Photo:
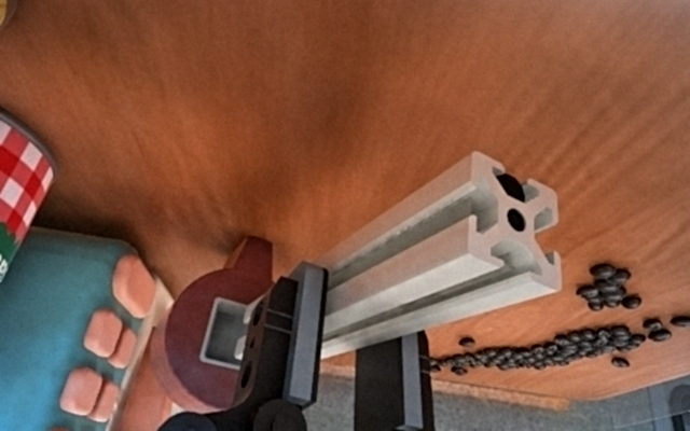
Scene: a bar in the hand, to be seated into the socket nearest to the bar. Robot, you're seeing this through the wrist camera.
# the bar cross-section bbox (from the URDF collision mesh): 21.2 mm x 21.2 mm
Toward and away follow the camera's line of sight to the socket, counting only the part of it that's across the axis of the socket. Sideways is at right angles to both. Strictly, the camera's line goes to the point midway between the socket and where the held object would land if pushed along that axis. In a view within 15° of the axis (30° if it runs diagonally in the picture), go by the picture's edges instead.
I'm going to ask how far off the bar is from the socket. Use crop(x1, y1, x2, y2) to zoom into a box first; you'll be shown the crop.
crop(150, 211, 370, 431)
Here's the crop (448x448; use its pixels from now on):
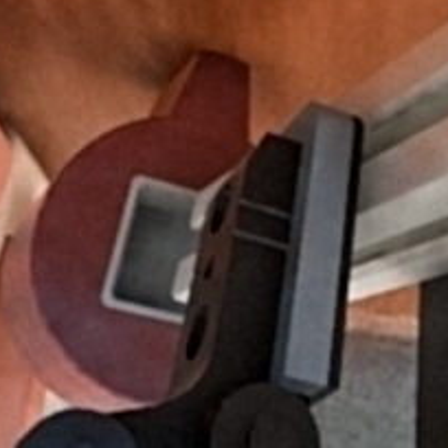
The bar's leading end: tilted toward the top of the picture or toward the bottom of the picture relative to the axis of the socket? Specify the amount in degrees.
1° up
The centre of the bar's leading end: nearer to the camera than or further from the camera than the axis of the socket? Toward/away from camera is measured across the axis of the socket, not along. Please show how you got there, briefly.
Leading end at (236, 257), socket at (181, 253)
Gap along the axis ≈ 4.5 mm
Pushed straight in, it lands at (228, 261)
Its miss has a component of 38.7 px further from the camera
Scale that way ≈ 4.95 px/mm
Offset = 38.7 / 4.95 = 7.8 mm
Final answer: further
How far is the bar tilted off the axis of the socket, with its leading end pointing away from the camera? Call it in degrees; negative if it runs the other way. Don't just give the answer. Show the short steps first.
Leading end at (236, 257)
50 mm back along its center line: (345, 205)
If it were straight, that would be at (349, 198)
The difference has a component of 7.0 px nearer to the camera
At about 5.7 px/mm, that's 7.0 / 5.7 = 1.2 mm
Its back end leans asin(1.2 / 50) = 1° that way, so its leading end points further from the camera
Final answer: +1
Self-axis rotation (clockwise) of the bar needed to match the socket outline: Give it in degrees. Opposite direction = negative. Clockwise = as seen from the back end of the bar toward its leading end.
-1
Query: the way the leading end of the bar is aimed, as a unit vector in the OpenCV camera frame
[-0.47, 0.36, 0.81]
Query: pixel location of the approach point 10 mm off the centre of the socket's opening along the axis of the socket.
(197, 243)
